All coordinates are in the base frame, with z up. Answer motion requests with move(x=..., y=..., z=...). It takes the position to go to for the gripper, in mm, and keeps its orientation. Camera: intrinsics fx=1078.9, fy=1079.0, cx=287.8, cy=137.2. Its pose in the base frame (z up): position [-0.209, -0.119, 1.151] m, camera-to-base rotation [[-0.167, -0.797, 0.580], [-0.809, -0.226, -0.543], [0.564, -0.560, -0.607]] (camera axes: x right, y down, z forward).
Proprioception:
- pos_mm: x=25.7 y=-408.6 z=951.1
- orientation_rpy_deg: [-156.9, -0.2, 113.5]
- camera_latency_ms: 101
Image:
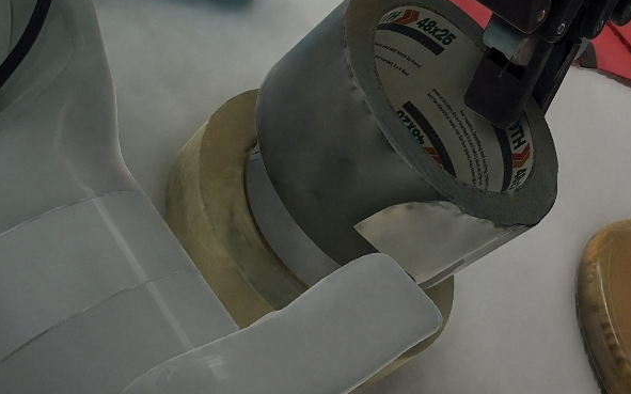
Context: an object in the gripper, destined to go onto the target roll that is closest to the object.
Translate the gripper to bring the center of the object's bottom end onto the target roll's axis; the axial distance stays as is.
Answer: move(x=9.4, y=-400.0, z=951.1)
